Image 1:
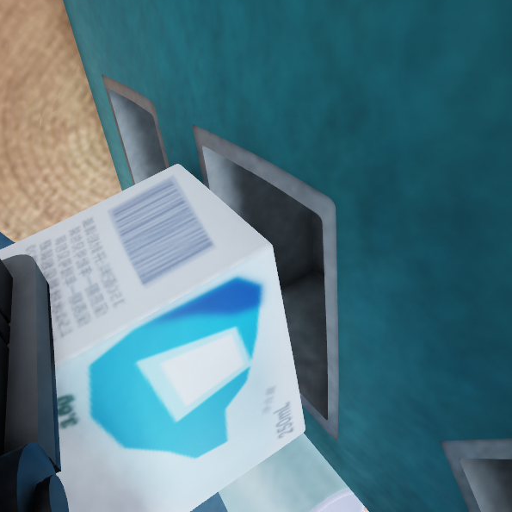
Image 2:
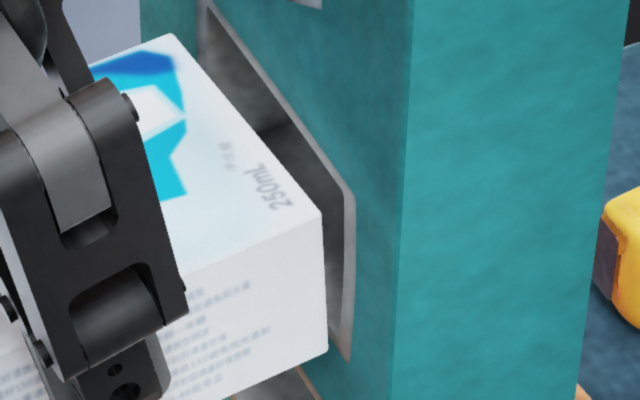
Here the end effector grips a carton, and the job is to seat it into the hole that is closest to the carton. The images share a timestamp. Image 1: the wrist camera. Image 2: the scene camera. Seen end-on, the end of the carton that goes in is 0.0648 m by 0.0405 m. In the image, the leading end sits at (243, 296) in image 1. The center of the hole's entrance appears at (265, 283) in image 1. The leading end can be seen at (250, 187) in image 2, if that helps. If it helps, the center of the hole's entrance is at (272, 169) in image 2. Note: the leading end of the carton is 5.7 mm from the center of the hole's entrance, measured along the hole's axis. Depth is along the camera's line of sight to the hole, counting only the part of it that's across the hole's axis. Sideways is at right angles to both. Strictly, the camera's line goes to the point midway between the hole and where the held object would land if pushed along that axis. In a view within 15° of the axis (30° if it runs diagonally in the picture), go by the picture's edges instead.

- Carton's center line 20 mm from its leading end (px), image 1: (173, 337)
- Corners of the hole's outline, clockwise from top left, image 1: (201, 142), (325, 215), (328, 424), (233, 319)
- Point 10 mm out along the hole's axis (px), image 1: (232, 303)
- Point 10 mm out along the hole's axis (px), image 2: (227, 183)
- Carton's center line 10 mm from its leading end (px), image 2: (207, 206)
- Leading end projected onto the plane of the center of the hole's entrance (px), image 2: (275, 179)
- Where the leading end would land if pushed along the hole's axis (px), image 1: (262, 285)

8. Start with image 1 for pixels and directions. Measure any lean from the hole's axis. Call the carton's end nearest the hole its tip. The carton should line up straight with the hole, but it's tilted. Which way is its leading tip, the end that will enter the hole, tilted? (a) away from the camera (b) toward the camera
b

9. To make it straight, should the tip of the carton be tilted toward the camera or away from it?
The tip should be tilted 5° away from the camera.

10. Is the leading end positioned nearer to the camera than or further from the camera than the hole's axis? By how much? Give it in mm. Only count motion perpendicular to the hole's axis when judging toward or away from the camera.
Further, 2 mm
